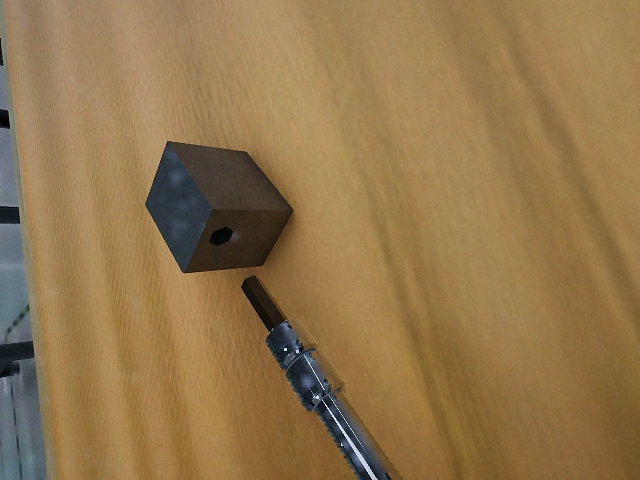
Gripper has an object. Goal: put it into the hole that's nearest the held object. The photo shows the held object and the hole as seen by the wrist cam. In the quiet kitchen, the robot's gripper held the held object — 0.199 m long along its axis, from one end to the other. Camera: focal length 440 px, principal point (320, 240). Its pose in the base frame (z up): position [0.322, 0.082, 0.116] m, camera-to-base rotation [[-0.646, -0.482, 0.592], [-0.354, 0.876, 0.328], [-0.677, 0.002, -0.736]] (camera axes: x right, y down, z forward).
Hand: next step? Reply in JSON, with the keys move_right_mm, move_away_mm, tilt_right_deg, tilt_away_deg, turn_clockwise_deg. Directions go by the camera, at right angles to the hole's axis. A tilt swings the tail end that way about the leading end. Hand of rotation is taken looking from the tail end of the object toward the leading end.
{"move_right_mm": 0.3, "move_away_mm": -2.1, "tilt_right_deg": 0, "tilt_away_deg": 4, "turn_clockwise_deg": 0}
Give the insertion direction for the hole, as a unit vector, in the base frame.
[0.97, -0.23, 0.00]
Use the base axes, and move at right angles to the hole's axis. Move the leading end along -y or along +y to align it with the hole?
-y
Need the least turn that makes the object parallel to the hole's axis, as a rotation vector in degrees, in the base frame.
[-1, -3, -3]
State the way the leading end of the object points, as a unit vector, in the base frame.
[0.98, -0.17, -0.05]
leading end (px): (249, 281)
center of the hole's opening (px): (221, 236)
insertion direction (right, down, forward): [-0.55, -0.67, 0.50]
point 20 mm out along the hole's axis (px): (248, 278)
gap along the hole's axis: 20.0 mm
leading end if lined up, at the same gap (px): (248, 278)
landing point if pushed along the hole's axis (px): (222, 240)
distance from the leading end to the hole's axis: 2.2 mm
